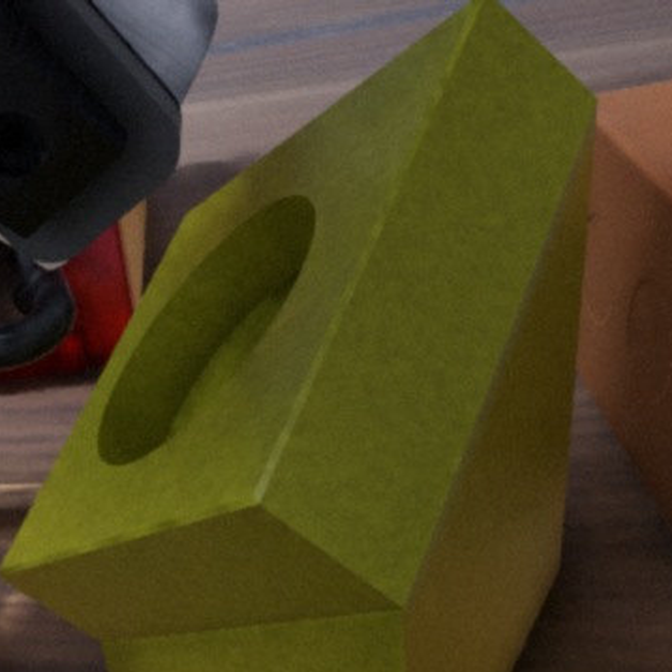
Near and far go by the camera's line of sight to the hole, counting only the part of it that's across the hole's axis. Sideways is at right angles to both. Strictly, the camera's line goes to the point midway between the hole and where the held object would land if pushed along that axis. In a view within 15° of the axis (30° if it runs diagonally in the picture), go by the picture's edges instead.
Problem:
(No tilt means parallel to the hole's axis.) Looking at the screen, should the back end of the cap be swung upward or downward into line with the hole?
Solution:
upward

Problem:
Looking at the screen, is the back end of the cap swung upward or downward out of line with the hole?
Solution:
downward

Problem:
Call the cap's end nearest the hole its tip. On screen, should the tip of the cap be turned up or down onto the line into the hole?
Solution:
down

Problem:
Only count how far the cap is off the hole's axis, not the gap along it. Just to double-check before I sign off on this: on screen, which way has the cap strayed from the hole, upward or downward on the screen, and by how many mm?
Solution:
Upward, 13.1 mm

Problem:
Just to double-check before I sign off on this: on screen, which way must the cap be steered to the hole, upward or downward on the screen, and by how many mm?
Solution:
Downward, 13.1 mm

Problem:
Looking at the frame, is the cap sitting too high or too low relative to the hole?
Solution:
Too high
